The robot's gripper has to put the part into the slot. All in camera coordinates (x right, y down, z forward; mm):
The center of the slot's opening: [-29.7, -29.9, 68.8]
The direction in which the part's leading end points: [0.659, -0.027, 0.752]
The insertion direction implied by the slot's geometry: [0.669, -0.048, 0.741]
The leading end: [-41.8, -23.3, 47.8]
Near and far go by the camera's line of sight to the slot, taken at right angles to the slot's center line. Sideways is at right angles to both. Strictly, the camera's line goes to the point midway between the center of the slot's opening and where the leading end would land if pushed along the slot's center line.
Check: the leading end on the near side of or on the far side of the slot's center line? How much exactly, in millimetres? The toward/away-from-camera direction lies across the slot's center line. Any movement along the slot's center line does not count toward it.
Near side, 6.7 mm
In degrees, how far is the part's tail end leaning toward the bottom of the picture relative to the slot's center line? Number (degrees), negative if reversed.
-1
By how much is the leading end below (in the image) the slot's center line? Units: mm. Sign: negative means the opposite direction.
3.2
